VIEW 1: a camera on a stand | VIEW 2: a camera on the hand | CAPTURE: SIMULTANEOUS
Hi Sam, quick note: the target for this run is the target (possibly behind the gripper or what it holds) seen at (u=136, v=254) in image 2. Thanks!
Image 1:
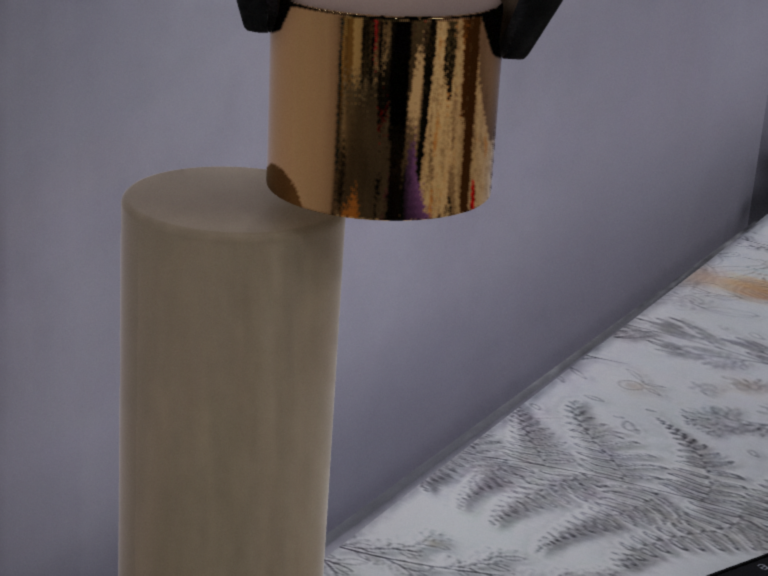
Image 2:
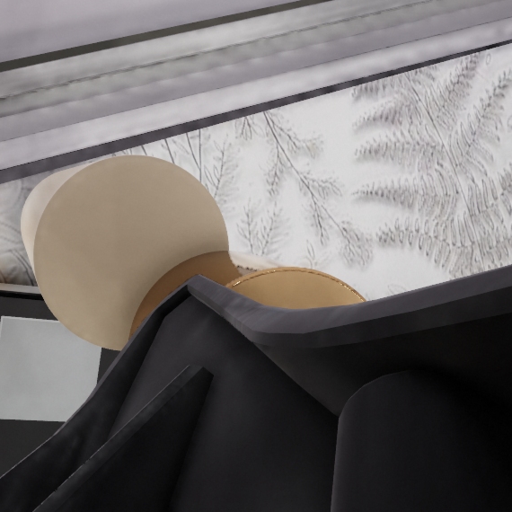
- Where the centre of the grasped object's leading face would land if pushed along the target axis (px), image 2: (217, 342)
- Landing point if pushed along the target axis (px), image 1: (377, 210)
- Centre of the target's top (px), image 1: (234, 197)

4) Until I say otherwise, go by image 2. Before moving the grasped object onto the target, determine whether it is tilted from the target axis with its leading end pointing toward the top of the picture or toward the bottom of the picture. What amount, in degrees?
1 degree down
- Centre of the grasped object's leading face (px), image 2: (224, 347)
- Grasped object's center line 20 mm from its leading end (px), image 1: (384, 81)
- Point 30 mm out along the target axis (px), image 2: (167, 270)

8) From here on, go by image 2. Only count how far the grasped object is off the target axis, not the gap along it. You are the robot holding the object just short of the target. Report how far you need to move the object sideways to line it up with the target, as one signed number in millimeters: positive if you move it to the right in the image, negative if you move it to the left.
-18.3 mm

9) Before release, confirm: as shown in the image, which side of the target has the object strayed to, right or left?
Right
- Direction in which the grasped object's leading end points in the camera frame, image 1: [-0.05, 0.93, 0.36]
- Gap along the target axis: 5.2 mm

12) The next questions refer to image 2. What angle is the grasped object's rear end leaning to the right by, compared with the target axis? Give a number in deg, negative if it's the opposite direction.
-1

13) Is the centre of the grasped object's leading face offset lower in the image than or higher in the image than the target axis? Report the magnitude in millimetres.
20.6 mm lower

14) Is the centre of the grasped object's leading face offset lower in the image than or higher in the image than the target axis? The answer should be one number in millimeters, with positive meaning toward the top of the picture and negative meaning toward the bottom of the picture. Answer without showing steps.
-20.6
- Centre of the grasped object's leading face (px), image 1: (378, 184)
